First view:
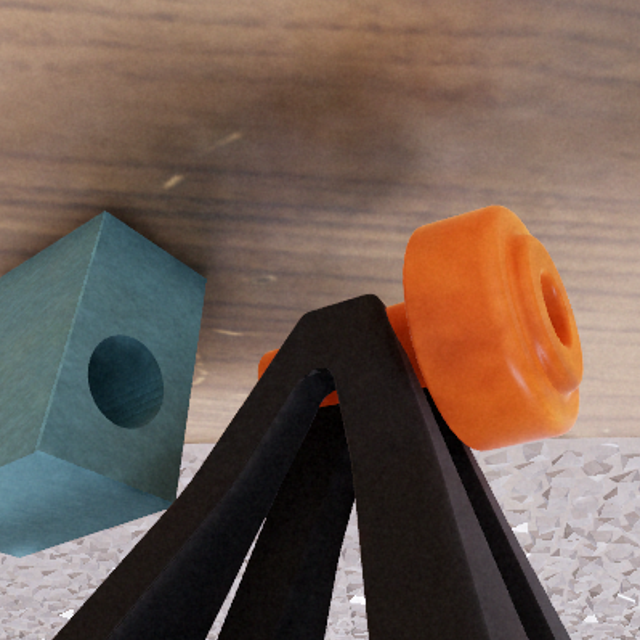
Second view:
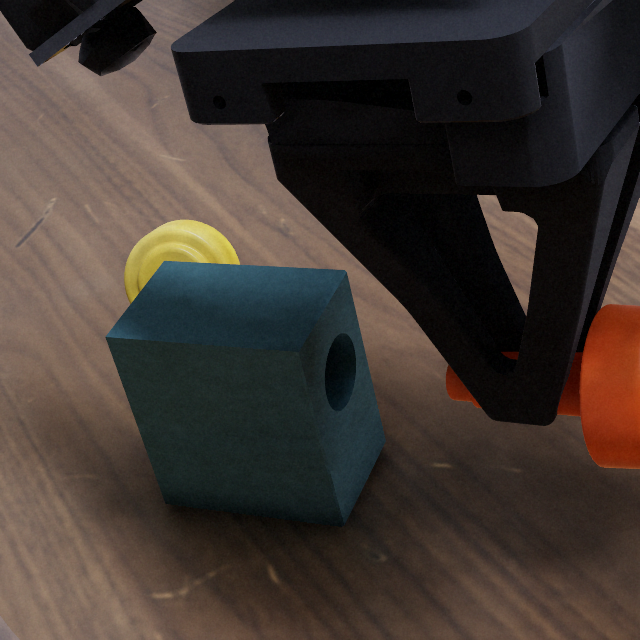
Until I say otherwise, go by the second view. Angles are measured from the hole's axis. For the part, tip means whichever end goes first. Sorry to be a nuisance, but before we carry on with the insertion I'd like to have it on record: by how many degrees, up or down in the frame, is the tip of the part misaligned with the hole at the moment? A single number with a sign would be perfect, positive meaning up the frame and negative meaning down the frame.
-2°
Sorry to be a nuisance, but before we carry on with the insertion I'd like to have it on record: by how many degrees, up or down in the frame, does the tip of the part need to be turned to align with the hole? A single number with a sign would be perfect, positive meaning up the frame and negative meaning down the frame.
+2°
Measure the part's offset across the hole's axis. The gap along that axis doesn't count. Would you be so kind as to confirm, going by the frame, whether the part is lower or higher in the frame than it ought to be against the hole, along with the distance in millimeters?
Higher, 0.7 mm
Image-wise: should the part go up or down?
Down
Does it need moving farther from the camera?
Yes.
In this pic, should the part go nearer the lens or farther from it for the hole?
Farther
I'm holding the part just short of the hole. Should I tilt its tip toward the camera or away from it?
Toward the camera.
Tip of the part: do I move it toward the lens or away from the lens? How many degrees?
Toward the lens, 6°
